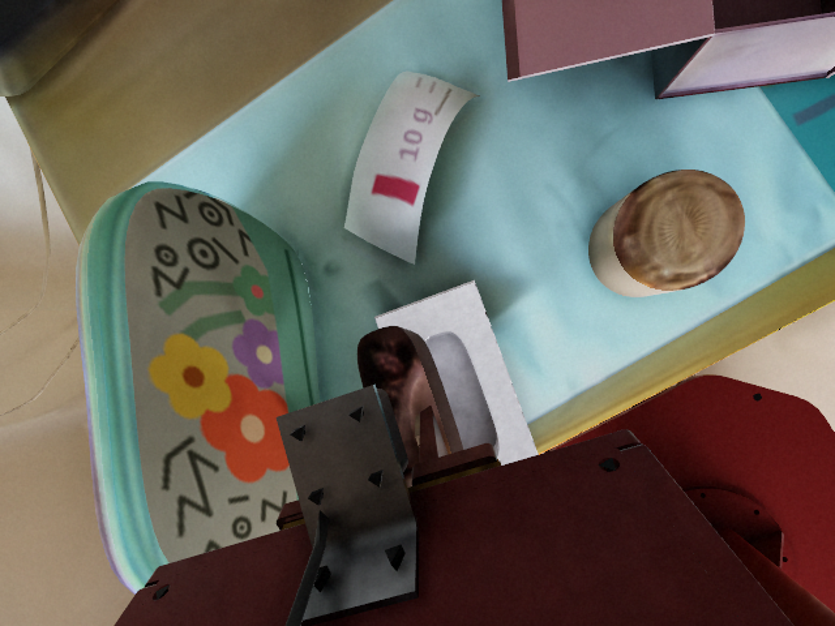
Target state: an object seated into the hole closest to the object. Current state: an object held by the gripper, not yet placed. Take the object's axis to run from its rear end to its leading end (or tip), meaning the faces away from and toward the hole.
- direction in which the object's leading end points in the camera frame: [0.20, 0.11, 0.97]
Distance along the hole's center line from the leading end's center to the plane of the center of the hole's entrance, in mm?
Unclear from nearly end-on: probably 17 to 43 mm. A side view would help.
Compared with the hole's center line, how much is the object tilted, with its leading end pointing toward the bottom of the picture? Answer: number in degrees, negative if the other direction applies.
6
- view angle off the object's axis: 13°
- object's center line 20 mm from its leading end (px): (414, 413)
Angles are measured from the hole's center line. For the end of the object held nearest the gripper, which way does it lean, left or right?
left
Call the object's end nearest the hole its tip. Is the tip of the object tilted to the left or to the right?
The tip is tilted to the right.
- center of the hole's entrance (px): (459, 399)
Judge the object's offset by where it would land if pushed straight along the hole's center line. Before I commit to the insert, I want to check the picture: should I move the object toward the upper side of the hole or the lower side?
Move it toward the lower side in the picture.
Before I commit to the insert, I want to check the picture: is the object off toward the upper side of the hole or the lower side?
It's off toward the upper side in the picture.
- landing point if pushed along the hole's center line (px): (429, 395)
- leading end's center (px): (422, 408)
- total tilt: 8°
